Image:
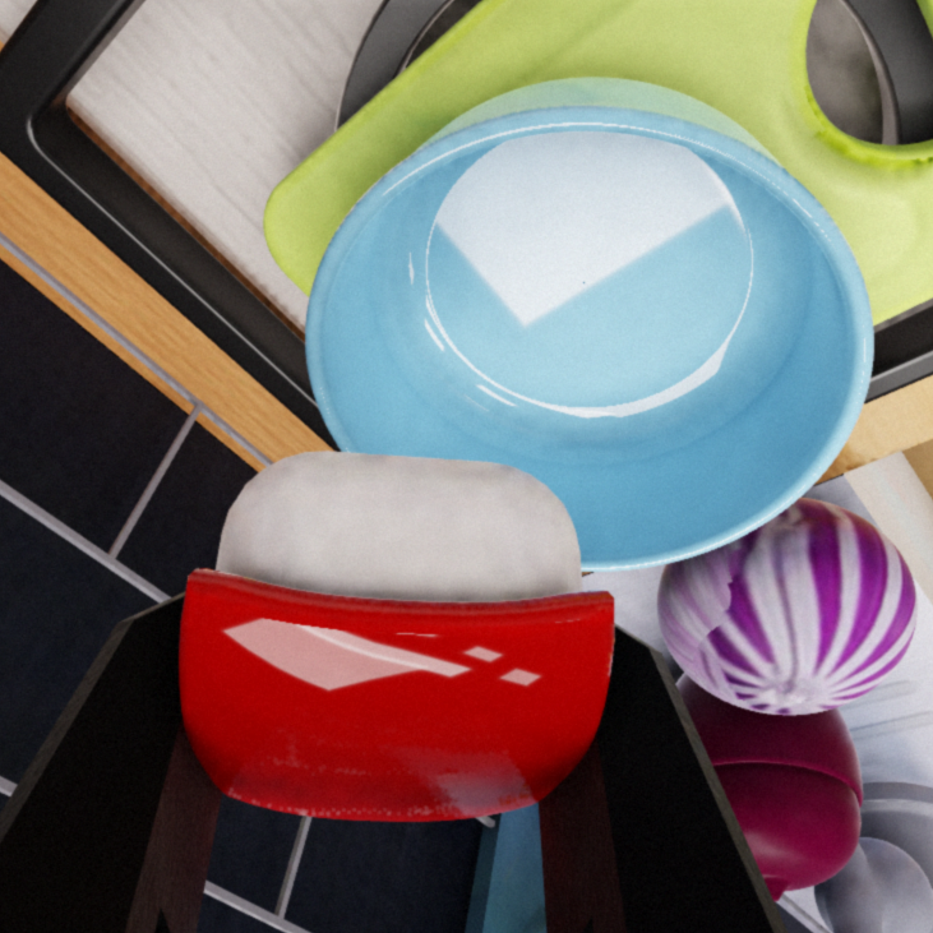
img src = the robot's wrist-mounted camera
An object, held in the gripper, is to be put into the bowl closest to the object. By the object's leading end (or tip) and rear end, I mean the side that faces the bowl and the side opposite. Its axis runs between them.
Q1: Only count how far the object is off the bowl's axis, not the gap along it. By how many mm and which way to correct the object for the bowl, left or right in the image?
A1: 18.4 mm right
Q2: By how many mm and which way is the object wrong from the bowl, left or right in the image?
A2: 18.4 mm left
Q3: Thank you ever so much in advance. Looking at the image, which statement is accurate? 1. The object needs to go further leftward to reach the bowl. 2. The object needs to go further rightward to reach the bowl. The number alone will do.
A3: 2
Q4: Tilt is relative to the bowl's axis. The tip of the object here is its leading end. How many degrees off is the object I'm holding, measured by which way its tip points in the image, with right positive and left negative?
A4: -9°
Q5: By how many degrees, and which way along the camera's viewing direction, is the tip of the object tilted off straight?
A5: 14° toward the camera
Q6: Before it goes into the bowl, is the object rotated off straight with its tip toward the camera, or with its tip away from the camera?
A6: It's rotated with its tip toward the camera.
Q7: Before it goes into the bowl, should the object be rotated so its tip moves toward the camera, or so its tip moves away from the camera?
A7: It should be rotated so its tip moves away from the camera.
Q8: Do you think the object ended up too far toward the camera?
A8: No
